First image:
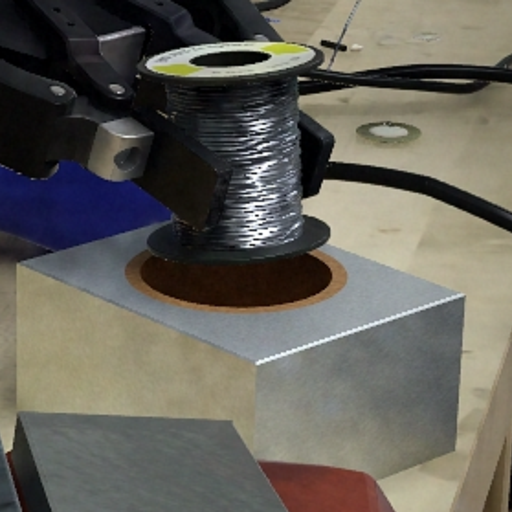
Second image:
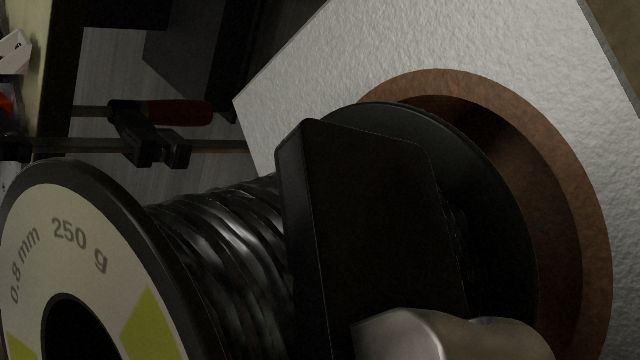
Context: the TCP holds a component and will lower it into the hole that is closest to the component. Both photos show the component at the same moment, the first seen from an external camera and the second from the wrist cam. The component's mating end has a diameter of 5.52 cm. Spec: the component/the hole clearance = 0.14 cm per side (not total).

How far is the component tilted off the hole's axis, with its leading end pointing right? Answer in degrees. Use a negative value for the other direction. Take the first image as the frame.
+5

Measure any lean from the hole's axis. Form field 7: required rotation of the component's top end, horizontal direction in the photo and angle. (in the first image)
Right, 5°

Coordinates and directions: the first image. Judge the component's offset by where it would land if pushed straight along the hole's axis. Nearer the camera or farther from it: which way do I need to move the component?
Farther from it.

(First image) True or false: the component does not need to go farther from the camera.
False

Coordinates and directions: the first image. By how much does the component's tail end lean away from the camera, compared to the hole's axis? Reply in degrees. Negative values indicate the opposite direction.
+4

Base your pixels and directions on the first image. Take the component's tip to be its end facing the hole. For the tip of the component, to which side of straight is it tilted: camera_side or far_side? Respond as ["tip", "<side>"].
["tip", "camera_side"]
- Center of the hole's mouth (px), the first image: [236, 273]
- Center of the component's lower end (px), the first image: [238, 240]
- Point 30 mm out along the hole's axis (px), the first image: [238, 178]
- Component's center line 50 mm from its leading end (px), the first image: [229, 76]
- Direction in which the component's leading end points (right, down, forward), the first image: [0.07, 0.95, 0.29]
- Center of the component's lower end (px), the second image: [389, 260]
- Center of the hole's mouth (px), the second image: [430, 254]
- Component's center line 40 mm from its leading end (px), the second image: [198, 344]
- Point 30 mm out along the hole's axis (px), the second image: [305, 287]
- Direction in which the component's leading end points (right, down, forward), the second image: [0.70, -0.19, 0.69]
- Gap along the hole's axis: 10.7 mm
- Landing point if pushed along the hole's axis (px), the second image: [429, 250]
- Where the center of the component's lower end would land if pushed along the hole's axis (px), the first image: [237, 273]

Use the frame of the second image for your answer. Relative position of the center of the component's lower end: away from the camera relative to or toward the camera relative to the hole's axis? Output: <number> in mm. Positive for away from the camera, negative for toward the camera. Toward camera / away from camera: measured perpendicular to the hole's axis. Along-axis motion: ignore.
+0.1

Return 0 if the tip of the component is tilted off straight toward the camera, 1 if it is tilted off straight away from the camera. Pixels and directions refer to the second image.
1

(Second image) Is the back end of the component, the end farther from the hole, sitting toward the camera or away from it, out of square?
Toward the camera
